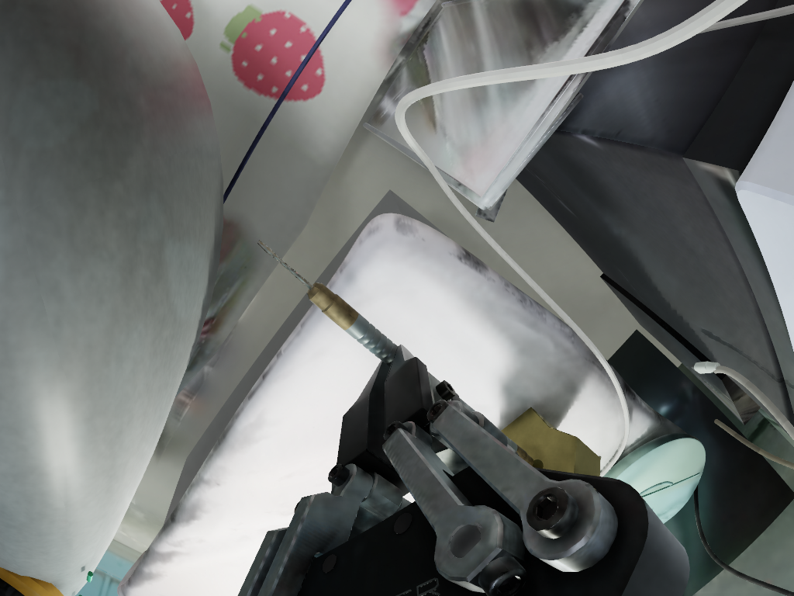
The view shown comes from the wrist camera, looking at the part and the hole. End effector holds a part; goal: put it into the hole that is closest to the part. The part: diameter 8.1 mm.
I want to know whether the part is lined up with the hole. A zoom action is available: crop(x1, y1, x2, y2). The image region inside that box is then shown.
crop(470, 430, 570, 530)
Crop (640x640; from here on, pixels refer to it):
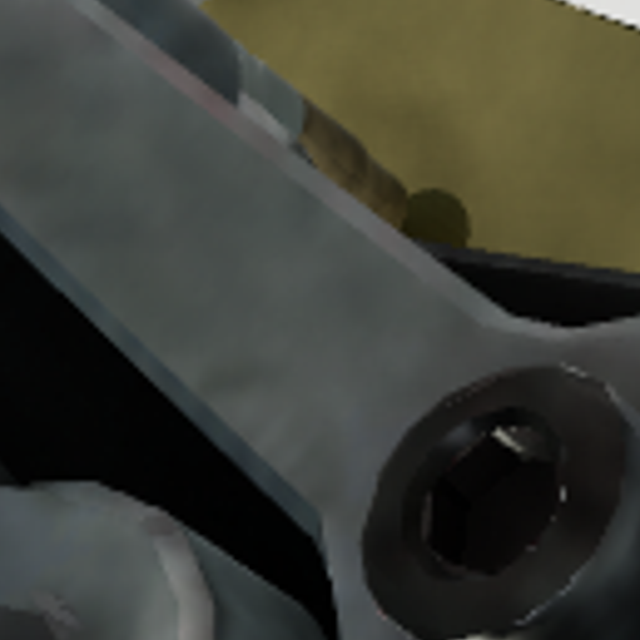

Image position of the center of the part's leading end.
(376,219)

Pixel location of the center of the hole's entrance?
(418,243)

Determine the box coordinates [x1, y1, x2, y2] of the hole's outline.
[367, 189, 469, 298]

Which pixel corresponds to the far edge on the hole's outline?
(381,218)

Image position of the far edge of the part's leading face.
(349,200)

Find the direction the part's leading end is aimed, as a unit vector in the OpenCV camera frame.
[0.69, 0.63, 0.36]

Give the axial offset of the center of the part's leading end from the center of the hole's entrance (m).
0.0022 m

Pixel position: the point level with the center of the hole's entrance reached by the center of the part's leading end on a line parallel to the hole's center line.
(390,228)

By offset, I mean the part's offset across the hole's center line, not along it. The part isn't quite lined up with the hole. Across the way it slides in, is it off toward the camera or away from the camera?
away

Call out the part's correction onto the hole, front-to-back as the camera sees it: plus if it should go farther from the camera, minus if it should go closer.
-3.3 mm
